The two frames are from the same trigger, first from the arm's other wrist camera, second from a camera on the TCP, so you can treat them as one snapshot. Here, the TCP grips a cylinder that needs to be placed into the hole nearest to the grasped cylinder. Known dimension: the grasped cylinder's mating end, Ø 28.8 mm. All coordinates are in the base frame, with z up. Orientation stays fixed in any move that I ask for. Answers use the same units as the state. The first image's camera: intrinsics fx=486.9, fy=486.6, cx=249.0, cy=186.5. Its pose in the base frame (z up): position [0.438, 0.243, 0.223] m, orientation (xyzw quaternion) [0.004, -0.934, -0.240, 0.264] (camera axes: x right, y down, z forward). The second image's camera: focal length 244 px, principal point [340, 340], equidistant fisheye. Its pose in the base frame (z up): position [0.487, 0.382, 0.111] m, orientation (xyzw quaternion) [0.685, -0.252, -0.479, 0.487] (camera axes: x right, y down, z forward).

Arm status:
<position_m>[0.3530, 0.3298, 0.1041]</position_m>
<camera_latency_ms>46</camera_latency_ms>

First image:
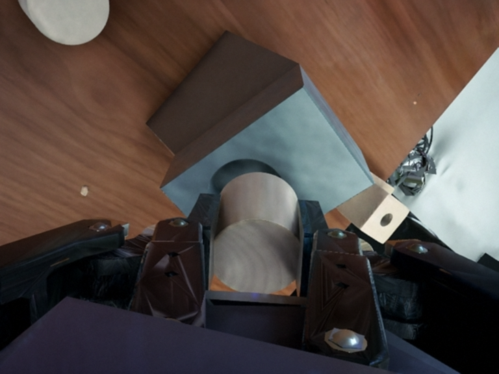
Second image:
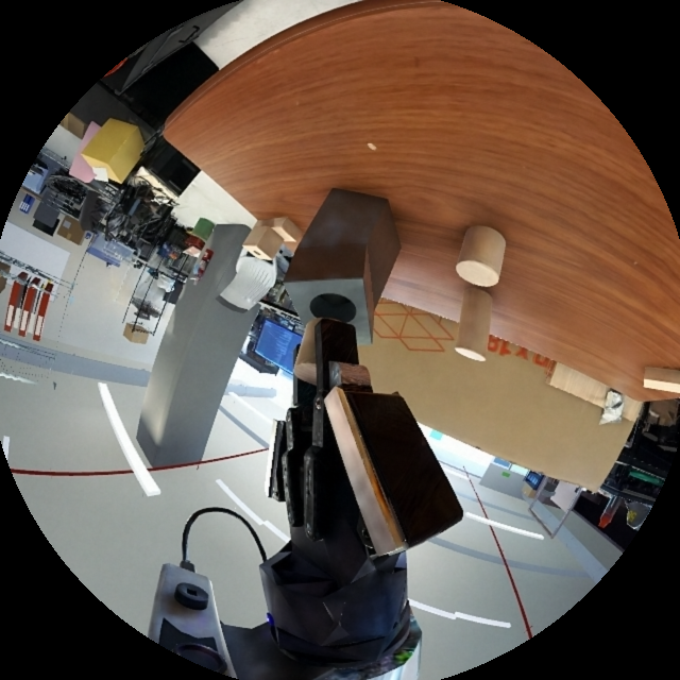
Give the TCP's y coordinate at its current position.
0.3298
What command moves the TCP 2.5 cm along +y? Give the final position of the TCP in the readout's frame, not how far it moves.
[0.3530, 0.3548, 0.1041]
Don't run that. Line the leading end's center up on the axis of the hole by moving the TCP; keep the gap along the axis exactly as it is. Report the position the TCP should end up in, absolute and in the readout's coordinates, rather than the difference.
[0.3568, 0.3322, 0.1017]
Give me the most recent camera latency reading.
46 ms
